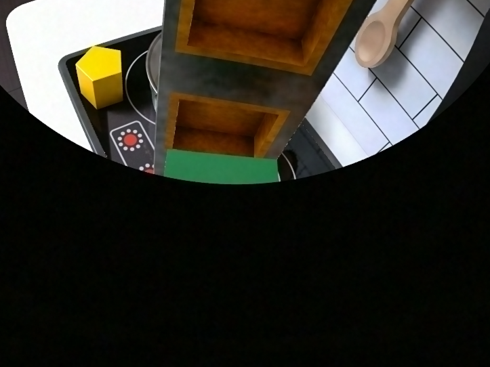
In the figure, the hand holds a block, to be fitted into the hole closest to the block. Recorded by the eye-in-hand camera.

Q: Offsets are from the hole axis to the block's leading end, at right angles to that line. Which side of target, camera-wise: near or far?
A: Near.
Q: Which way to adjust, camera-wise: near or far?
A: Far.
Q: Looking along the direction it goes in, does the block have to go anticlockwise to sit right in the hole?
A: No
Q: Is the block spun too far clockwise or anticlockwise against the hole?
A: anticlockwise
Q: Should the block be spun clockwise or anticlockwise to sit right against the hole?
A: clockwise
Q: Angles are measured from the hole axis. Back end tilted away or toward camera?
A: toward
